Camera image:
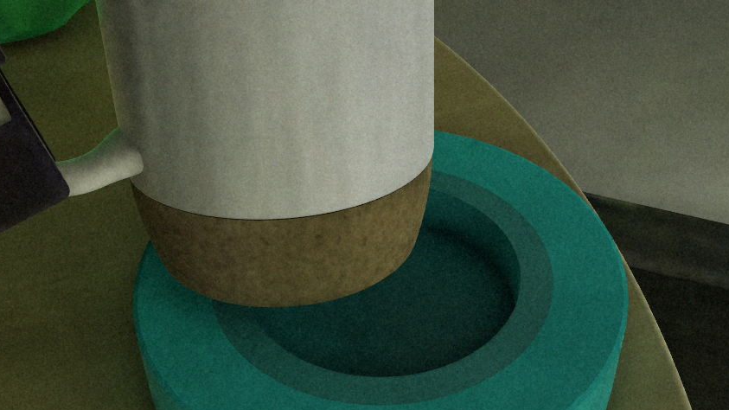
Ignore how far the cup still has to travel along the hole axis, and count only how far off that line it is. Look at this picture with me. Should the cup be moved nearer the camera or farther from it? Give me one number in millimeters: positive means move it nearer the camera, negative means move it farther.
+3.9 mm

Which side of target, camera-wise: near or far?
Far.

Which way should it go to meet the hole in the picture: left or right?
Right

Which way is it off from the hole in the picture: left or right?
Left

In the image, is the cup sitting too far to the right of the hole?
No

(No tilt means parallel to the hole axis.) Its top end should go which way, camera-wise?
Toward the camera.

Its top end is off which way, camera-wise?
Away from the camera.

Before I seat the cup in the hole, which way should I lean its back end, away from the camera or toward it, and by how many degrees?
Toward the camera, by 14 degrees.
